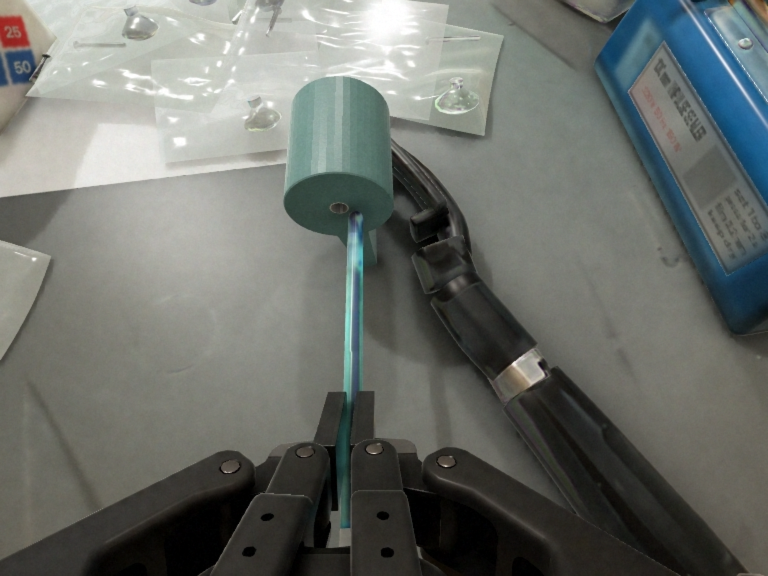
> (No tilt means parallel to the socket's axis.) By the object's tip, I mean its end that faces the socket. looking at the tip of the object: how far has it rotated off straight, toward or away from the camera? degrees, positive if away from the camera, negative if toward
+6°
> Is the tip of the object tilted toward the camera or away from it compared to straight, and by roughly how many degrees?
Away from the camera, 6°
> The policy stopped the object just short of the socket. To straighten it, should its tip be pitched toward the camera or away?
Its tip should be pitched toward the camera.
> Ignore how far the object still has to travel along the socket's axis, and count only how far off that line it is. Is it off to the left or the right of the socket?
right
